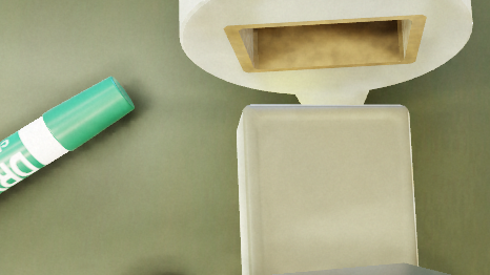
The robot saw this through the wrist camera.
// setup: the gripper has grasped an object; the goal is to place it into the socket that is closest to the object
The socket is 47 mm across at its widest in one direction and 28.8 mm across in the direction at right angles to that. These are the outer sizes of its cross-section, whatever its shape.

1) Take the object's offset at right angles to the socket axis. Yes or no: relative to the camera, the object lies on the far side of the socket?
Yes

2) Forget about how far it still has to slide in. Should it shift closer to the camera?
Yes

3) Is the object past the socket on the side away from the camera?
Yes

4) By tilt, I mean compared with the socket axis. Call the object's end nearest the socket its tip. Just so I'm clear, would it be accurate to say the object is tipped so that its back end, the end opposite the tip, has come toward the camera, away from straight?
No

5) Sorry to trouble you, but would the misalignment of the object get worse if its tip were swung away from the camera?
No

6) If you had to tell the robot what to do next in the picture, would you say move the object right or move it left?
I'd say move it right.

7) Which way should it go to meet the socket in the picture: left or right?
Right

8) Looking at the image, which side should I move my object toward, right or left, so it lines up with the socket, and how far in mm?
Right, 3.4 mm
